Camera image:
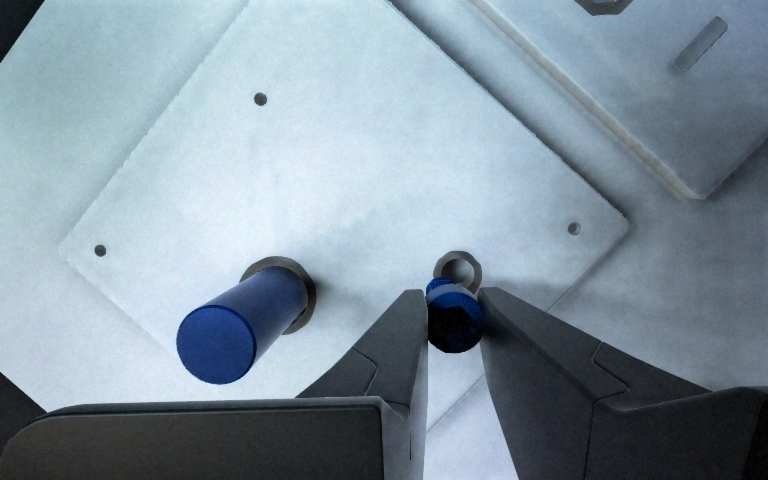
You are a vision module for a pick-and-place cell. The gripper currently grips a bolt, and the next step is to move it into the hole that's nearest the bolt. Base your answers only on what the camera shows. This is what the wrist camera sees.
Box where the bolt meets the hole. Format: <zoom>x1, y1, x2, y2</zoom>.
<zoom>380, 240, 490, 350</zoom>
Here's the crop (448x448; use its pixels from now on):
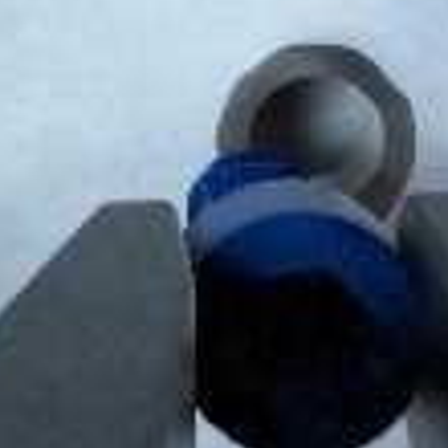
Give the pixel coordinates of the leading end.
[250, 211]
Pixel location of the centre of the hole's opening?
[316, 142]
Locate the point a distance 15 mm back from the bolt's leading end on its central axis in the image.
[275, 271]
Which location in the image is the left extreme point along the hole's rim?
[247, 141]
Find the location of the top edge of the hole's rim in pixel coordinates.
[318, 74]
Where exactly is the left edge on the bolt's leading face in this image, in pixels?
[184, 211]
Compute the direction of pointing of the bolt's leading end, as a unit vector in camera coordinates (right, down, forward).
[0.02, -0.12, 0.99]
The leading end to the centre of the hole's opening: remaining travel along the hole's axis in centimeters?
Unclear from nearly end-on: about 0 to 0.7 cm. A look from the side would settle it.
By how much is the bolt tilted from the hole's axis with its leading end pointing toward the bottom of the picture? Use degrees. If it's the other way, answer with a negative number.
0
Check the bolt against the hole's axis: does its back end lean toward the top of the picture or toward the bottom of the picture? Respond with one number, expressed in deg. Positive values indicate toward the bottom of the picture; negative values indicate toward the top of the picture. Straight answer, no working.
0
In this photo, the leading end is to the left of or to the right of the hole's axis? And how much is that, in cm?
0.4 cm left
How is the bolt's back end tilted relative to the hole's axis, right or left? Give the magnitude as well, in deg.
3 degrees right
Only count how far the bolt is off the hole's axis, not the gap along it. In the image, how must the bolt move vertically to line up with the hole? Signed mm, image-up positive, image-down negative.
+4 mm
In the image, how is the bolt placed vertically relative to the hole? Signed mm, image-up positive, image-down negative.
-4 mm
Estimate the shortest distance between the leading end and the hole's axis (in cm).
0.6
